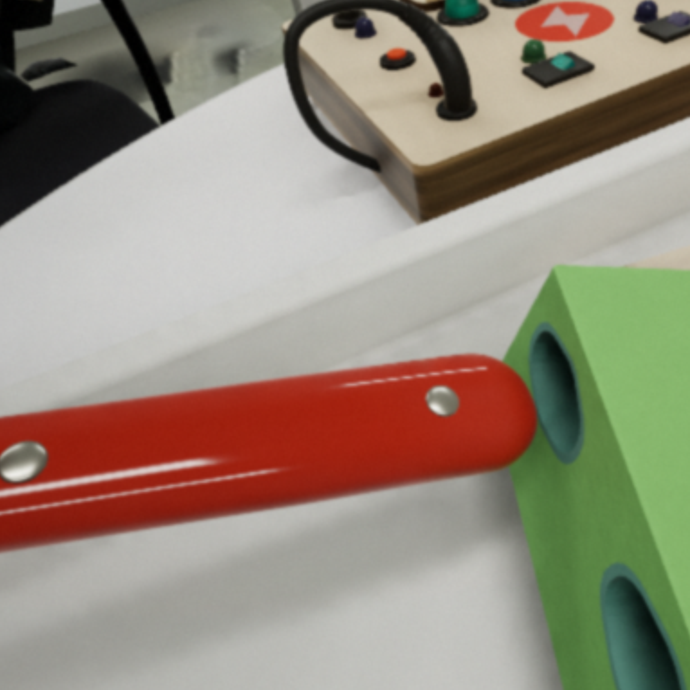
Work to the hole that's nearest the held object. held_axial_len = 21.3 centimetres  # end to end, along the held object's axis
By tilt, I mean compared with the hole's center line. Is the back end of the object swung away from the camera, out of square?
No

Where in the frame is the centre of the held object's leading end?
[530, 402]

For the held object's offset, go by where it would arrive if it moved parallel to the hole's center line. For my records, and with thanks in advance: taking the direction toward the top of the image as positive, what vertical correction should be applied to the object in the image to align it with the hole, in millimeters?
+1.9 mm

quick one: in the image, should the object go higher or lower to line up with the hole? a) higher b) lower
a

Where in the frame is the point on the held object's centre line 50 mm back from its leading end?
[190, 453]

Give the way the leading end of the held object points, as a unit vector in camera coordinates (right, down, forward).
[0.93, -0.06, 0.37]

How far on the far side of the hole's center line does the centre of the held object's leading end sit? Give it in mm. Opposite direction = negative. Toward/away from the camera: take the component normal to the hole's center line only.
3.4

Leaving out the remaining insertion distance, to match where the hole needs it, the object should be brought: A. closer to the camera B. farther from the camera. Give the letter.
A

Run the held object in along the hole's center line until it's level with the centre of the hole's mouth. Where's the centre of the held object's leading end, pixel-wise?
[544, 402]

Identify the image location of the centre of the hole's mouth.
[553, 390]
